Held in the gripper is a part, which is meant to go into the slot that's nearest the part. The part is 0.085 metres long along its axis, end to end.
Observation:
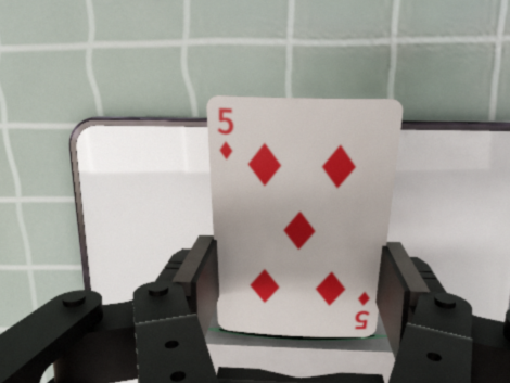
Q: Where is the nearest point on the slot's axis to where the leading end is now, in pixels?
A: (296, 323)

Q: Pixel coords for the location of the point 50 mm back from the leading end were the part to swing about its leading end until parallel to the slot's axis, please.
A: (299, 199)

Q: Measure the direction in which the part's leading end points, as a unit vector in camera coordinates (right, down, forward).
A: [-0.01, 0.92, 0.39]

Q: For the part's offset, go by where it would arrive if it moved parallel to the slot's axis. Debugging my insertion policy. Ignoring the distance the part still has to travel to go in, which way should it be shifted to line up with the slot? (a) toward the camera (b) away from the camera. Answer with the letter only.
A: b

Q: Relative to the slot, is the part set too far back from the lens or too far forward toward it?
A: Too far forward toward the lens, 6 mm.

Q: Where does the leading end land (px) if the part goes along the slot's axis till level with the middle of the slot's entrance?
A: (295, 346)

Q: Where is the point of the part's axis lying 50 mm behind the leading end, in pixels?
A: (300, 208)

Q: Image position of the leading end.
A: (296, 334)

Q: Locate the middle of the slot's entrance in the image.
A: (296, 335)

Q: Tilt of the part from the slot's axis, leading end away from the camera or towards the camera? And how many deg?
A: away, 9°

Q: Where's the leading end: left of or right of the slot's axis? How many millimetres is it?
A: 0 mm
